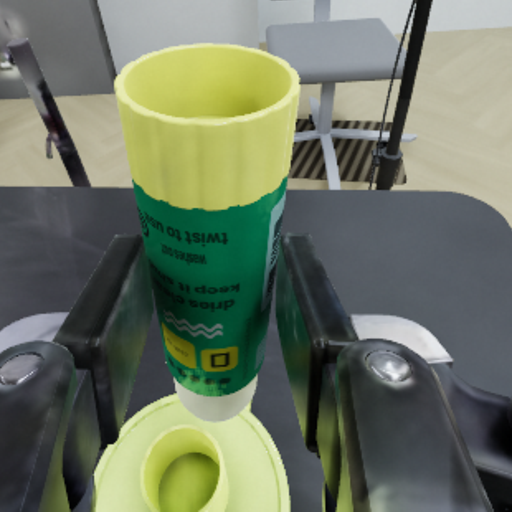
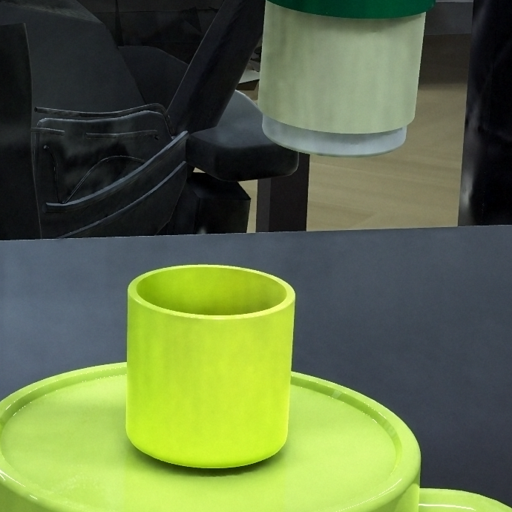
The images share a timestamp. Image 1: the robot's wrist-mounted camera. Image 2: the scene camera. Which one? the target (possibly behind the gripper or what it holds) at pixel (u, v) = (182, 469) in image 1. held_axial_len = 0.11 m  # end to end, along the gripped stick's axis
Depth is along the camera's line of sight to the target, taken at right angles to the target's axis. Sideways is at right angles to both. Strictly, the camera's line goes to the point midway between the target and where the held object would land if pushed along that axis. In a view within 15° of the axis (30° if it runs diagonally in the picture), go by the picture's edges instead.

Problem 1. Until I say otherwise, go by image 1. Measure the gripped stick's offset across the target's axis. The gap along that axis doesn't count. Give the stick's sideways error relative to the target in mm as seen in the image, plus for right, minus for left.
+20 mm
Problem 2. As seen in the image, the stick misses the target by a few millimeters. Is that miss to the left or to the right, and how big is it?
To the right, 20 mm
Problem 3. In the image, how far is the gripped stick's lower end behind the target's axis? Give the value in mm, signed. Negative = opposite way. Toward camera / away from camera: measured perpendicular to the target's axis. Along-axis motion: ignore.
10
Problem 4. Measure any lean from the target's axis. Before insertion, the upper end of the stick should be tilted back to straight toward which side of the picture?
Left
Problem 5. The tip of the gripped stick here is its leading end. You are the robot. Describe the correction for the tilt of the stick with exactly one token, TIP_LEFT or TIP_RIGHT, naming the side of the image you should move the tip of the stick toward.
TIP_RIGHT
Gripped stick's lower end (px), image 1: (216, 383)
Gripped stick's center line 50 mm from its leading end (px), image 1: (213, 295)
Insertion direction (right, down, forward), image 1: [0.08, 0.75, 0.66]
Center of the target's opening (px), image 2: (211, 290)
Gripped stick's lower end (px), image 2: (333, 136)
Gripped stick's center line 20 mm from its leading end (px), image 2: (343, 24)
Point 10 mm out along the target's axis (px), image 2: (213, 238)
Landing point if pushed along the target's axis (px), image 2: (323, 310)
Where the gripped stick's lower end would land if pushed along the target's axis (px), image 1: (223, 420)
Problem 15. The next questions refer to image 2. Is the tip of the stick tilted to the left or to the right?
The tip is tilted to the left.
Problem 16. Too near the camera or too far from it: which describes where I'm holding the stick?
Too near the camera.
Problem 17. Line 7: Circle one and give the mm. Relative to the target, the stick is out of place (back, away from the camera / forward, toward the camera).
Forward, toward the camera, 8 mm
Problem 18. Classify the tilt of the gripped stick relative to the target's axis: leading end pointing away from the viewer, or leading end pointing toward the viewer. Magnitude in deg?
Away, 4.1°
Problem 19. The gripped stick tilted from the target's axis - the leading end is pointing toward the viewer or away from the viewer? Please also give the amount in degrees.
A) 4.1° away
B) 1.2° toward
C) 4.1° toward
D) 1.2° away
A
